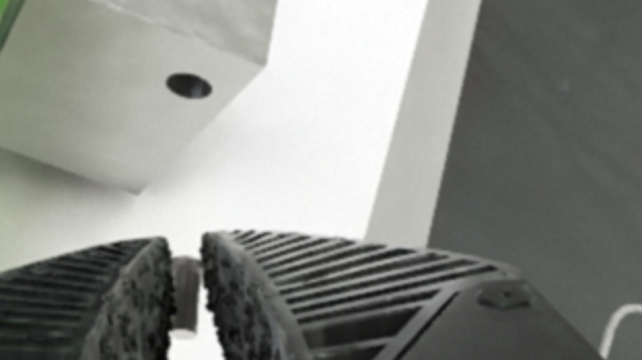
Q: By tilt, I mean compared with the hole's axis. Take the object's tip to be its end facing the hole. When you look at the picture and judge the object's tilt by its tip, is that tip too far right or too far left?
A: The tip is too far left.
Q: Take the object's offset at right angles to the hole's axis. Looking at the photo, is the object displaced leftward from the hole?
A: No
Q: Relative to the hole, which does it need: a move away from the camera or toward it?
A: away
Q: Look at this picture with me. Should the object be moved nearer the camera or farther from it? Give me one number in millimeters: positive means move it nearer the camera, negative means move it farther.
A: -8.7 mm
